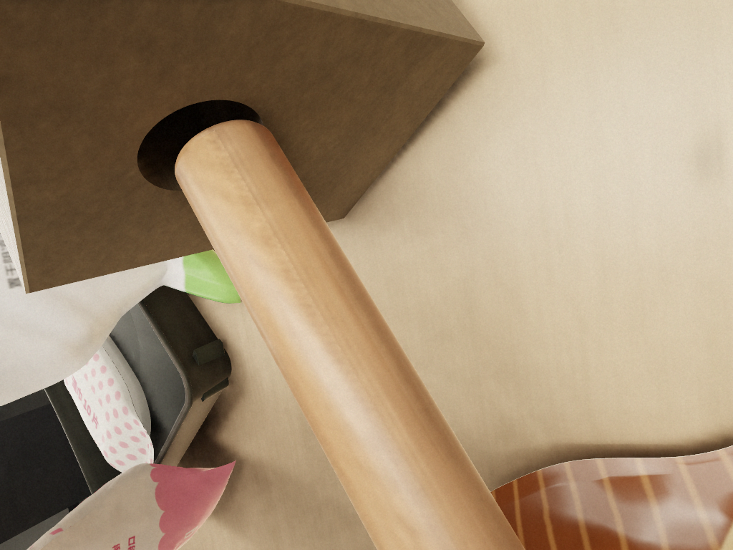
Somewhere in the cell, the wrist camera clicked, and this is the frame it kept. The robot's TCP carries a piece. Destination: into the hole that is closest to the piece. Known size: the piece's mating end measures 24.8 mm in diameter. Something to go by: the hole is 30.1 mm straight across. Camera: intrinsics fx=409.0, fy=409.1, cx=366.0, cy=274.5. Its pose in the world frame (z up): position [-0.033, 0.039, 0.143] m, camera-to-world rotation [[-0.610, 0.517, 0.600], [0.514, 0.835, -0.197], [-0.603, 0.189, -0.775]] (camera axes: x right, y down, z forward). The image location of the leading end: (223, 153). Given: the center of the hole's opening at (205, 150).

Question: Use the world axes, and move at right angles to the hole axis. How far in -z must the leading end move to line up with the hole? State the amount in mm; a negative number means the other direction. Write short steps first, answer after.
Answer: Move right ≈ -3.3 mm, along [-0.67, 0.00, -0.74]
Move away from the camera ≈ -1.4 mm, along [0.74, 0.00, -0.67]
z: -3.3 × -0.74 + -1.4 × -0.67 = 3.4 mm
=> -3.4
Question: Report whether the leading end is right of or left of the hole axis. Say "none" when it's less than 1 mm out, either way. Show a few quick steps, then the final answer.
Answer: Leading end at (223, 153), hole at (205, 150)
Gap along the axis ≈ 1.9 mm
Pushed straight in, it lands at (220, 147)
Its miss has a component of 14.0 px right
Scale that way ≈ 4.27 px/mm
Offset = 14.0 / 4.27 = 3.3 mm
=> right
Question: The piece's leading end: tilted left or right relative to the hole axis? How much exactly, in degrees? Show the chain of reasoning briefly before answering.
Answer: Leading end at (223, 153)
50 mm back along its center line: (327, 333)
If it were straight, that would be at (326, 333)
The difference has a component of 0.4 px right
At about 4.66 px/mm, that's 0.4 / 4.66 = 0.1 mm
Its rear end leans asin(0.1 / 50) = 0° that way
=> 0 deg
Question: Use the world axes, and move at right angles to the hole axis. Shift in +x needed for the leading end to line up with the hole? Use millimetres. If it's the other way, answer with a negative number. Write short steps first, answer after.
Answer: Move right ≈ -3.3 mm, along [-0.67, 0.00, -0.74]
Move away from the camera ≈ -1.4 mm, along [0.74, 0.00, -0.67]
x: -3.3 × -0.67 + -1.4 × 0.74 = 1.2 mm
=> +1.2
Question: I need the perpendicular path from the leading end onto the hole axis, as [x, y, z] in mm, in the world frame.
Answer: [1.1, 0.0, 3.4]
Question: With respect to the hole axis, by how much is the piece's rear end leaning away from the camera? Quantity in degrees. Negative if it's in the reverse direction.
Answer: +1
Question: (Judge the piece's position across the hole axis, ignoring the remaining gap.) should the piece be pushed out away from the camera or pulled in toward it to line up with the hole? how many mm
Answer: pulled in toward the camera, 1.4 mm
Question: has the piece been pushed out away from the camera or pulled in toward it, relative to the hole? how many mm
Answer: pushed out away from the camera, 1.4 mm
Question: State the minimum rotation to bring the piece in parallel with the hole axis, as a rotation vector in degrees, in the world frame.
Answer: [1, 0, 1]
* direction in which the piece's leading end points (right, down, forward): [-0.51, -0.84, 0.18]
